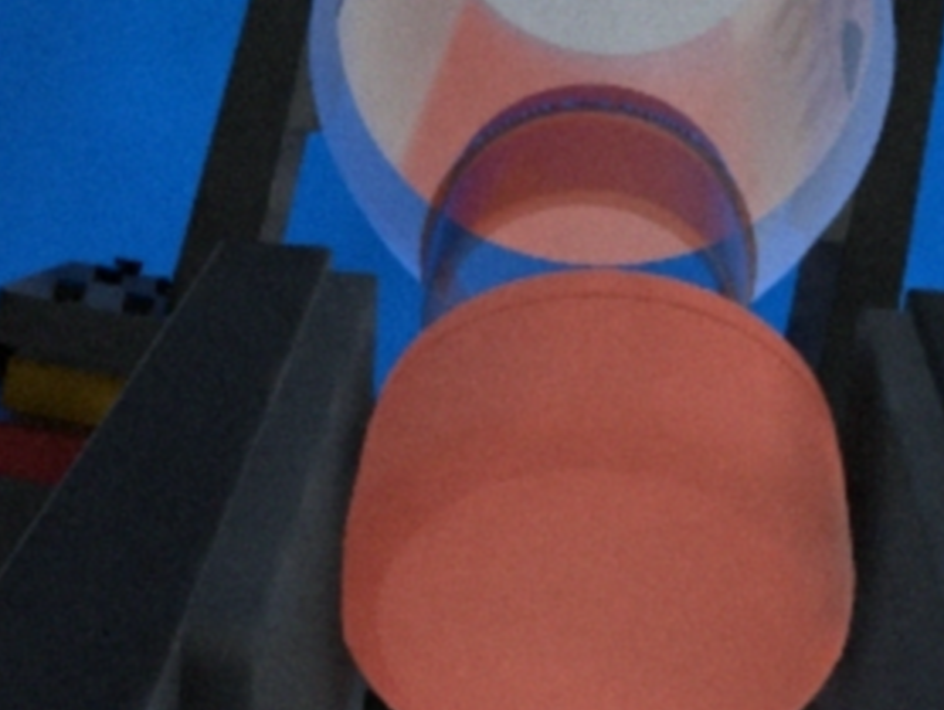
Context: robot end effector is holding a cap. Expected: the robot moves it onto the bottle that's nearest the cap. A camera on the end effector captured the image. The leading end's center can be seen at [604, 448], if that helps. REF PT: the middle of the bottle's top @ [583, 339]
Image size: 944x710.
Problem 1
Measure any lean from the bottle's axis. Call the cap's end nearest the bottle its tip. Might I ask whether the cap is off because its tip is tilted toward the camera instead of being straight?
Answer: Yes

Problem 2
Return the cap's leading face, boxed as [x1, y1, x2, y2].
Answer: [371, 261, 834, 613]

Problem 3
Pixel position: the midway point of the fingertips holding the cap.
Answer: [604, 480]

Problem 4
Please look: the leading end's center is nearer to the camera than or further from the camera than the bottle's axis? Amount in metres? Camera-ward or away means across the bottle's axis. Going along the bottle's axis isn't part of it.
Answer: 0.0044 m nearer

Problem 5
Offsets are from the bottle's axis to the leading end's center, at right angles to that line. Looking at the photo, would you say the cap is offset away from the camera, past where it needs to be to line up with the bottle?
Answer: No

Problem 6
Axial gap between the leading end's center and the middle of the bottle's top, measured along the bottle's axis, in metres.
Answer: 0.0230 m

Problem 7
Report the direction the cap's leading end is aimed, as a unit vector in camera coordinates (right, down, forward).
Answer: [-0.01, -0.49, 0.87]

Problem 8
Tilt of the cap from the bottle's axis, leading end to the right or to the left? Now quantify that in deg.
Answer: 0.8° right

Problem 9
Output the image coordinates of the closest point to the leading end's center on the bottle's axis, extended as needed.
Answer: [573, 507]

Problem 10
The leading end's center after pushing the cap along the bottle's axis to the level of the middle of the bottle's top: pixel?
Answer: [609, 288]
